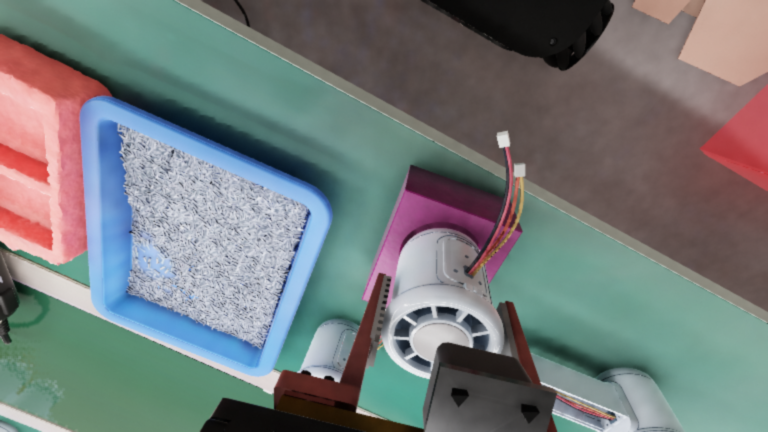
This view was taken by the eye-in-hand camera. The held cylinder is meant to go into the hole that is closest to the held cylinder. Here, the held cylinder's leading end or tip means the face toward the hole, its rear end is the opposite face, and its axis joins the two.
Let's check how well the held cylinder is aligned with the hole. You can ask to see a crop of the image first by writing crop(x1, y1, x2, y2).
crop(300, 130, 530, 360)
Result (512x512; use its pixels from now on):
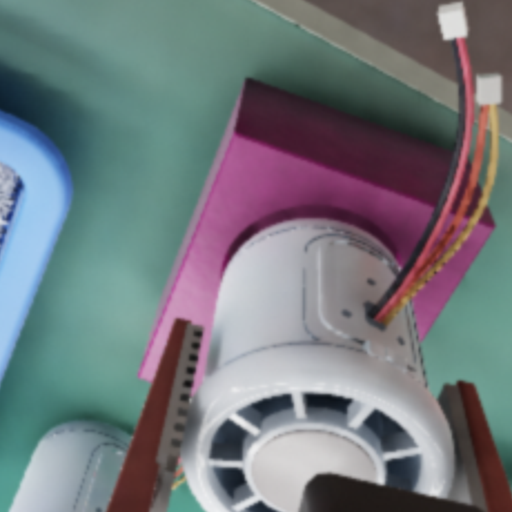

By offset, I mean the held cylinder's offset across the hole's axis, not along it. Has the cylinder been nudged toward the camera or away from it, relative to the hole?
Toward it

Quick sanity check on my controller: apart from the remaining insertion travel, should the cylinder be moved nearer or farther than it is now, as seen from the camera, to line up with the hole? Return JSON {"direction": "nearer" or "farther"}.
{"direction": "farther"}
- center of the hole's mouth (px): x=311, y=284
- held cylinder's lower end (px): x=313, y=290
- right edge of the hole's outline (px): x=406, y=286
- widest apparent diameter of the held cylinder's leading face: 176 px
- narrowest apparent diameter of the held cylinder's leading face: 141 px
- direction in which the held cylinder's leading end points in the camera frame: [0.14, -0.48, 0.87]
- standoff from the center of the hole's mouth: 7 mm
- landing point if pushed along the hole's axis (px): x=313, y=276
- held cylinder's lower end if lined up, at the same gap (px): x=311, y=298
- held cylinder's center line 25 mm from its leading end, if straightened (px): x=312, y=349
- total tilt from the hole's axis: 0°
